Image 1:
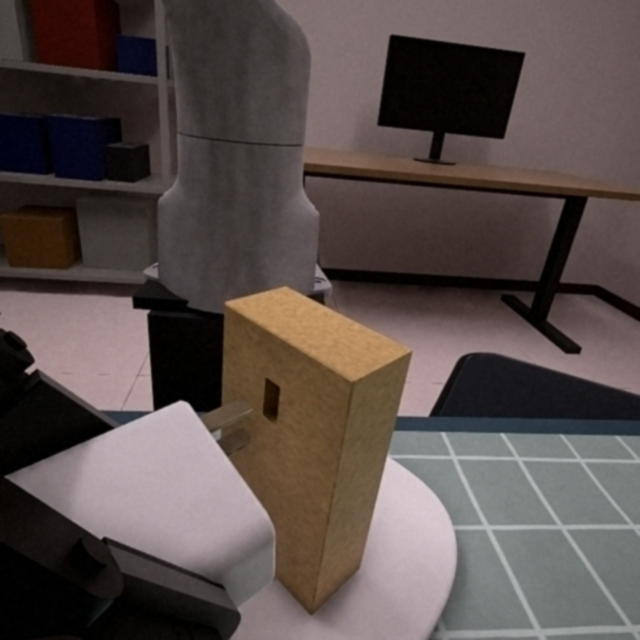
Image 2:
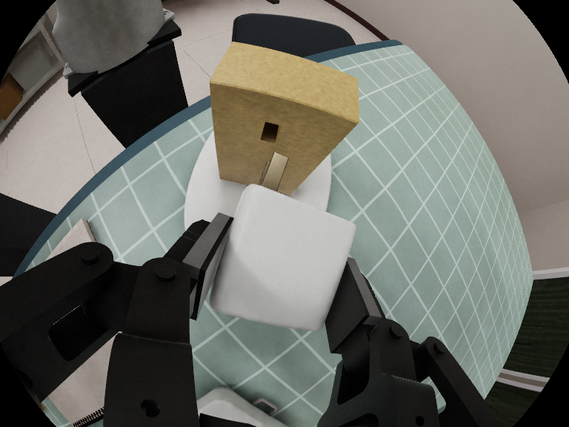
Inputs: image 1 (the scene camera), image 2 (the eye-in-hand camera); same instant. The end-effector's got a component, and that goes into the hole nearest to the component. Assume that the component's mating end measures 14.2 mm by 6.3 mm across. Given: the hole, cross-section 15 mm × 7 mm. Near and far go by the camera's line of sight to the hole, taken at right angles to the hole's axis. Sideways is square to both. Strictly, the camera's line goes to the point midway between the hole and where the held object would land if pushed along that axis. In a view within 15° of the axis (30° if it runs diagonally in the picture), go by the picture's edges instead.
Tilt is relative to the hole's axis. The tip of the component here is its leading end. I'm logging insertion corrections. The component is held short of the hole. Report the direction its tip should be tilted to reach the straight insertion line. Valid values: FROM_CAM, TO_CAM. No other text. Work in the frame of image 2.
FROM_CAM
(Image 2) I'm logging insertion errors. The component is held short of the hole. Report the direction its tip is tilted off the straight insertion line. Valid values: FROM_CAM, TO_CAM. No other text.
TO_CAM
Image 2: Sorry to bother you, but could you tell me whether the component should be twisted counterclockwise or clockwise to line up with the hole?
Counterclockwise
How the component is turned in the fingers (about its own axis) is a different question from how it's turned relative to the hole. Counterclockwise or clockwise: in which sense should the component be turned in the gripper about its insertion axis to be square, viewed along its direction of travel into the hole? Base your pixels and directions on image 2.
Counterclockwise
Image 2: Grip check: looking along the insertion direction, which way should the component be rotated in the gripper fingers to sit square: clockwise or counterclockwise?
Counterclockwise
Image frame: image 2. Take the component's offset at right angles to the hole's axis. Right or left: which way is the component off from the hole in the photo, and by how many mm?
Right, 5 mm
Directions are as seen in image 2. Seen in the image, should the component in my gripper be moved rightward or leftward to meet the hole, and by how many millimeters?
Leftward, 5 mm
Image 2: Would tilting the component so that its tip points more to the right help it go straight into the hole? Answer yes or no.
no
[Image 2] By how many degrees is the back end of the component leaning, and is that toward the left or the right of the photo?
8.0°, toward the left.
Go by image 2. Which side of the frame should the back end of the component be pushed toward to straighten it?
Right
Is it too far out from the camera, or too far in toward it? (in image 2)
Too far in toward the camera, 2 mm.
